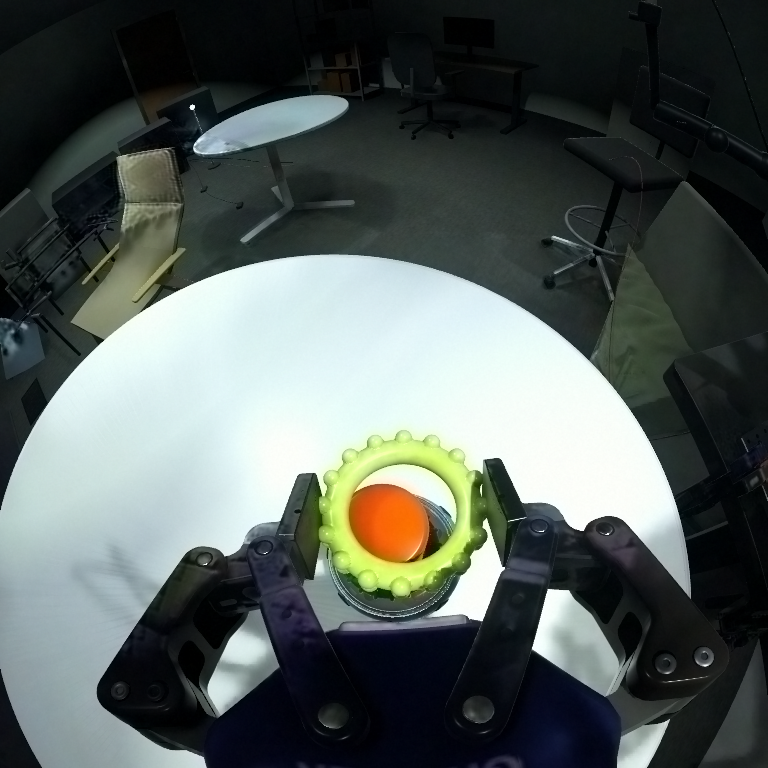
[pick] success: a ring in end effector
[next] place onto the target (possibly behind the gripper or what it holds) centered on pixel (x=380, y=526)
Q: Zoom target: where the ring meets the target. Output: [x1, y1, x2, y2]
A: [280, 390, 510, 620]
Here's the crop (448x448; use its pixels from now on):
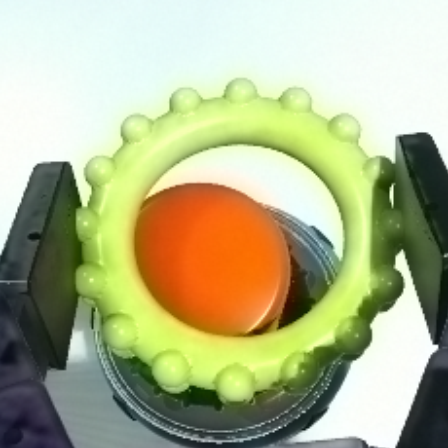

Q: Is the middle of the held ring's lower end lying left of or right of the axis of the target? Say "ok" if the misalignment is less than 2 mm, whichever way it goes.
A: Right

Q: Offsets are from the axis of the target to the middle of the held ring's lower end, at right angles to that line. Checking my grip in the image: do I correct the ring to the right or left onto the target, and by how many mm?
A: Left, 9.6 mm

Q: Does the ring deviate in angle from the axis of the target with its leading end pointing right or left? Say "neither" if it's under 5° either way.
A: neither

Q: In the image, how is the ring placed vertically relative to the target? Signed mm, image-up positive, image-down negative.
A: +2.9 mm

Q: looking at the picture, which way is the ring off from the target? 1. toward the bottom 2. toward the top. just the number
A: 2

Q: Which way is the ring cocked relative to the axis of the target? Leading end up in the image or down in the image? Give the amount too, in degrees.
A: Down, 5°

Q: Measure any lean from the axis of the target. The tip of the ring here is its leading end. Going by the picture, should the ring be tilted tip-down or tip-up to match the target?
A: tip-up
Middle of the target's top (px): [196, 266]
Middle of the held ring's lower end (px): [239, 247]
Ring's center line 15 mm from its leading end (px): [237, 224]
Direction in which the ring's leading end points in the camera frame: [0.08, 0.60, 0.80]
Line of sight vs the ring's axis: 17°
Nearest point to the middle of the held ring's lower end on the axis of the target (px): [193, 261]
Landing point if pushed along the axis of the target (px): [240, 252]
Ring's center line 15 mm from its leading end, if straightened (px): [237, 231]
